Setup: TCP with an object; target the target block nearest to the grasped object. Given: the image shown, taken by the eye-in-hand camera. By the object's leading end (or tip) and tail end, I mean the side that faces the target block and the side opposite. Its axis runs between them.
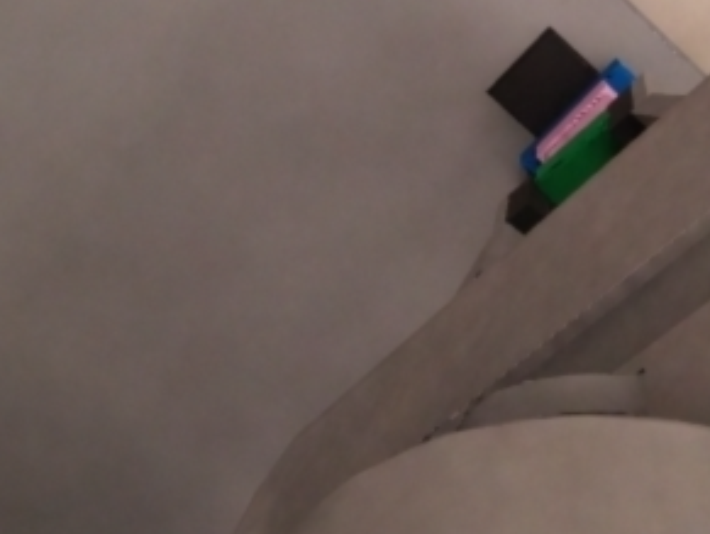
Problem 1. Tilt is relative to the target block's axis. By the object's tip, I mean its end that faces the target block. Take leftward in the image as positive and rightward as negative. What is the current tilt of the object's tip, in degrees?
-11°
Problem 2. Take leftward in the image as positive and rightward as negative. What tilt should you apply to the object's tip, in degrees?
11°
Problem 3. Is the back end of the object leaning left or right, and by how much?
Left, 11°
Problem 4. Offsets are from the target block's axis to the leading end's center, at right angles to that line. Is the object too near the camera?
Yes
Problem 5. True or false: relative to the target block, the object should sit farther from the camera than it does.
True
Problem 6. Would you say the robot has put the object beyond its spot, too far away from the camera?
No
